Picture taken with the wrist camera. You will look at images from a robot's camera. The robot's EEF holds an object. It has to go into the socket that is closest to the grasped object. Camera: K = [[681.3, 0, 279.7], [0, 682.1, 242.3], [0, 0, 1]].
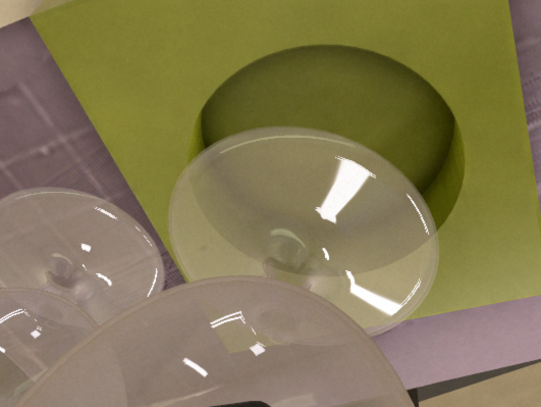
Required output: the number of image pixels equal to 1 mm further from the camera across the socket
3.2

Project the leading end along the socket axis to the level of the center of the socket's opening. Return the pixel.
(303, 193)

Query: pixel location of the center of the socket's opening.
(324, 175)

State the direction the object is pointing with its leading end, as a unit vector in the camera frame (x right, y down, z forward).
[0.21, -0.61, 0.77]

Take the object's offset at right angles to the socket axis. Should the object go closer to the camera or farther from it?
Closer

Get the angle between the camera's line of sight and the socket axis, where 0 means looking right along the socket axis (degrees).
34.1°

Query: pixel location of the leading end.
(299, 246)

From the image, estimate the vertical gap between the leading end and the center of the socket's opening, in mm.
22.3 mm

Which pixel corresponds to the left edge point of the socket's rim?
(187, 167)

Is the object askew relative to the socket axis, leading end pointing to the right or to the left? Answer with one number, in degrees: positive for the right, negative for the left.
7.9

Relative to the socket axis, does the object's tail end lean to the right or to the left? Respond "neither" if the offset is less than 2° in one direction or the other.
Left

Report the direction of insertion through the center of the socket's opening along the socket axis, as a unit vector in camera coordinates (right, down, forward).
[0.07, -0.64, 0.77]

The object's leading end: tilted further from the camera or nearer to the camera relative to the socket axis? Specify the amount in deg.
Further, 1.1°

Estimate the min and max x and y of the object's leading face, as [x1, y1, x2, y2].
[169, 124, 438, 343]
